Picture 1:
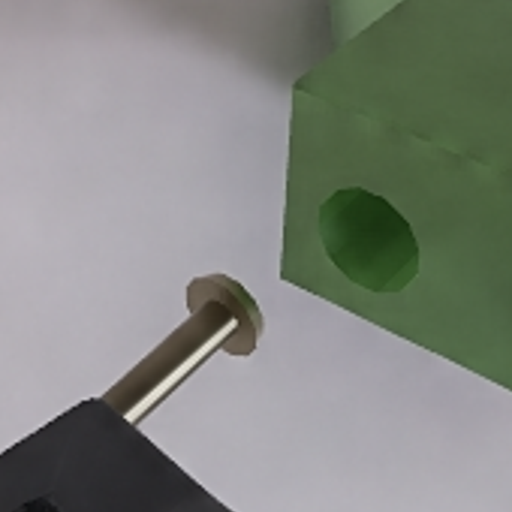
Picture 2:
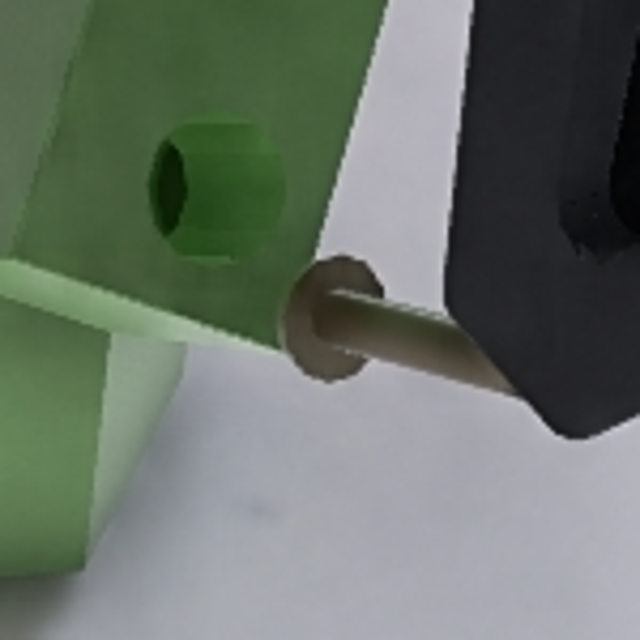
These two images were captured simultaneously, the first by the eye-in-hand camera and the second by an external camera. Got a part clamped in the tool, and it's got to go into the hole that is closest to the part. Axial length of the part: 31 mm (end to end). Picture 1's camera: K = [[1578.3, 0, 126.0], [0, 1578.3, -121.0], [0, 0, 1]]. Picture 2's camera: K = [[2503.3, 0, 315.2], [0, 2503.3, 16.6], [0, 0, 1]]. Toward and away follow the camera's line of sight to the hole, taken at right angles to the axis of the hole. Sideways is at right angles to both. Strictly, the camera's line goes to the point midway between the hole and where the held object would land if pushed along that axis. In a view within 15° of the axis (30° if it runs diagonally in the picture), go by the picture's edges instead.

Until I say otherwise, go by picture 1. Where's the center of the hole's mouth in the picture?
[367, 240]
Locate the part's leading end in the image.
[237, 301]
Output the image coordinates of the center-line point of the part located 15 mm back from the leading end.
[149, 383]
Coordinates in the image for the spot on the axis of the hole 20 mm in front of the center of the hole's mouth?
[269, 332]
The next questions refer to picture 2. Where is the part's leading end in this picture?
[314, 312]
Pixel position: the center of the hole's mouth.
[218, 188]
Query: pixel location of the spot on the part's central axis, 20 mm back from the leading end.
[471, 353]
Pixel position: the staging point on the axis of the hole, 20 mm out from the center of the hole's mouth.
[338, 190]
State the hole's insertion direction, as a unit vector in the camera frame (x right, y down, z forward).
[-0.50, 0.05, 0.86]
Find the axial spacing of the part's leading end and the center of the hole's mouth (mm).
12.8 mm
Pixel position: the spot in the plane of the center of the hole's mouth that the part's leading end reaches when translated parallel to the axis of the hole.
[238, 305]
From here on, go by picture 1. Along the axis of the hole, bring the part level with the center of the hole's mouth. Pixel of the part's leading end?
[299, 246]
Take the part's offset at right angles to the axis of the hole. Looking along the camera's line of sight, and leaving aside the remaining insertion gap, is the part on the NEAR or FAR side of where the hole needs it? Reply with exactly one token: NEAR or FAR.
FAR
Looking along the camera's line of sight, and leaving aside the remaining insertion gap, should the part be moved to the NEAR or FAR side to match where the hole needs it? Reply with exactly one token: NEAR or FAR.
NEAR
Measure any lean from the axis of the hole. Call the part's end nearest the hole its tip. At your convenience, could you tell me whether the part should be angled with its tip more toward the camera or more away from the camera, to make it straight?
Away
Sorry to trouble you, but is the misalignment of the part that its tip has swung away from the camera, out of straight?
No
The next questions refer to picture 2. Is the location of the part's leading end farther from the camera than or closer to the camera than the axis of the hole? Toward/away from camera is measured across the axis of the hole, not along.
farther
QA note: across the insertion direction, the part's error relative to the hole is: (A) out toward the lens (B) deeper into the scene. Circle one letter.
B
